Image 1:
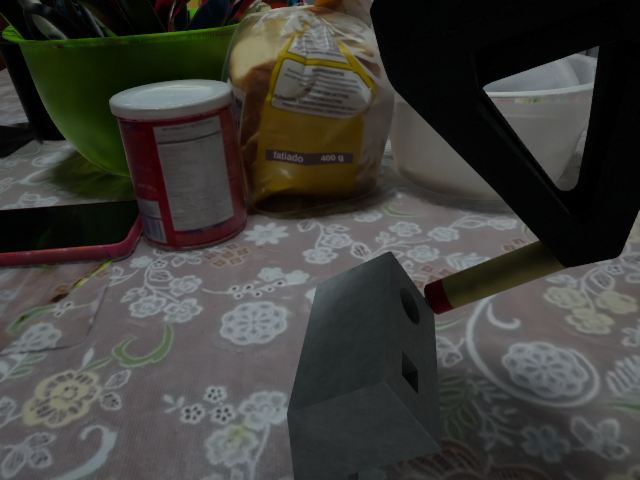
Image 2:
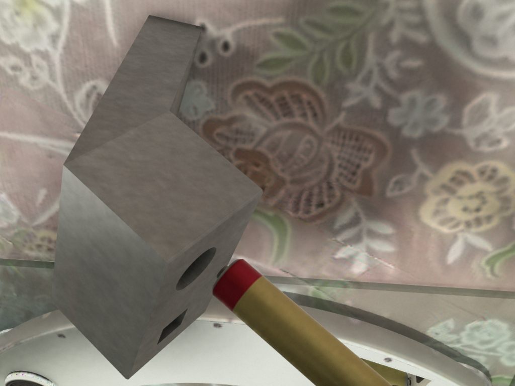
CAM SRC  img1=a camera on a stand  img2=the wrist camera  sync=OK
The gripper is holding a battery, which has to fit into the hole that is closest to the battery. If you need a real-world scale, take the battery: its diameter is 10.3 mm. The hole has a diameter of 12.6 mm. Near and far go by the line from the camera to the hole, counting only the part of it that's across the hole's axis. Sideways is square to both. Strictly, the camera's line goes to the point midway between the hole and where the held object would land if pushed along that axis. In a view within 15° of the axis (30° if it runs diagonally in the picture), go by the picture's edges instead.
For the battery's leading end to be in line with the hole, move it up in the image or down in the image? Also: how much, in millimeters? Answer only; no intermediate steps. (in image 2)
Down, 3 mm

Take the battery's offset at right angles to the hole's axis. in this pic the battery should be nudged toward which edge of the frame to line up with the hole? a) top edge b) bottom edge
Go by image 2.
b

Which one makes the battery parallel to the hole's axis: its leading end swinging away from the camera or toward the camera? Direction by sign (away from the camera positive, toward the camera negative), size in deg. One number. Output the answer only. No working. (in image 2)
0

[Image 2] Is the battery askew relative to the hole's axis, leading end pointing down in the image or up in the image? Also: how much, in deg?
Down, 2 deg

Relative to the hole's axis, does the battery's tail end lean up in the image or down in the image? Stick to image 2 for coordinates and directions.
Up

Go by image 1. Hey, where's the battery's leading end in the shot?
(426, 301)

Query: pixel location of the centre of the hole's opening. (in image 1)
(410, 305)

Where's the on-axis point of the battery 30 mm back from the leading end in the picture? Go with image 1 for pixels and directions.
(518, 267)

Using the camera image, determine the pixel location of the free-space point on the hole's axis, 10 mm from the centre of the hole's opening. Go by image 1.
(438, 294)

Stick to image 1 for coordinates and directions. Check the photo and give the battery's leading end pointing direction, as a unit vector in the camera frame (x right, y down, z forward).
[-0.83, 0.39, 0.40]

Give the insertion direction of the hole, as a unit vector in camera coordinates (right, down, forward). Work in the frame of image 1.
[-0.81, 0.41, 0.42]

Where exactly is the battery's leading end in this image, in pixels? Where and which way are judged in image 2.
(221, 271)

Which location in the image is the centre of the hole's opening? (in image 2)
(196, 268)

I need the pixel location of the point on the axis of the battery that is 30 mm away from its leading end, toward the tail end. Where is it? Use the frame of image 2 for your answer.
(328, 363)

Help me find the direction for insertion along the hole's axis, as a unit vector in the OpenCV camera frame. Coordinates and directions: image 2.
[-0.74, -0.63, 0.25]

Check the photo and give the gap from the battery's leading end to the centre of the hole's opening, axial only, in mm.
5 mm

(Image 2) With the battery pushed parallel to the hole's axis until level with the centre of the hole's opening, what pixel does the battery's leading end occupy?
(206, 257)

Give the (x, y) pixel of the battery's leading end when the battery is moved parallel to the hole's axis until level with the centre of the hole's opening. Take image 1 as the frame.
(413, 306)

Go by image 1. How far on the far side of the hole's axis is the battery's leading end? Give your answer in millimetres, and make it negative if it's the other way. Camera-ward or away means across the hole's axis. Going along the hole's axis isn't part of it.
3

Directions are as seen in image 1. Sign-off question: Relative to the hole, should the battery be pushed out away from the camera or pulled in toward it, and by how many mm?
In toward the camera, 3 mm
